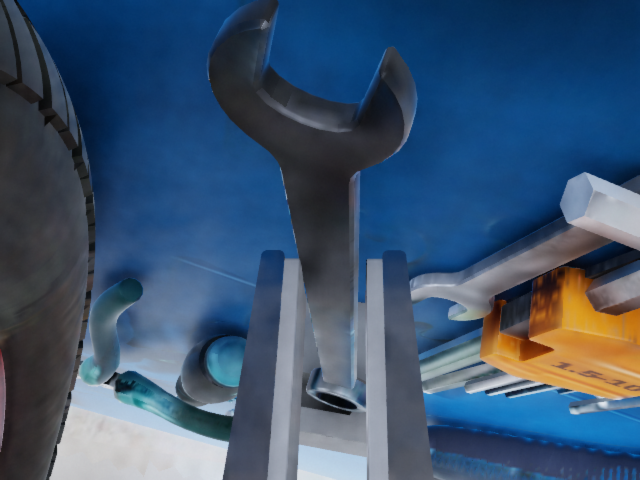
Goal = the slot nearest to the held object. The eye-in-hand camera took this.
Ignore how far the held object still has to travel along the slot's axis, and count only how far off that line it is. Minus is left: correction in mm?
-8.3 mm
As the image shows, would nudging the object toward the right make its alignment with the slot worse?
Yes
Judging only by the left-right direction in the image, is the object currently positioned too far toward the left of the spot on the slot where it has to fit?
No
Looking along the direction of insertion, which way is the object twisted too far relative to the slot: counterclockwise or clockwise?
clockwise
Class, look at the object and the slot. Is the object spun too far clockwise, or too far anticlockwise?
clockwise
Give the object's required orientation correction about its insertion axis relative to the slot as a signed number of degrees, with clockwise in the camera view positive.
-6°
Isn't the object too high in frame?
No
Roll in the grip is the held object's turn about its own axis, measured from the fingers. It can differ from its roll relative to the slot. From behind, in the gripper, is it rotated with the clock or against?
with
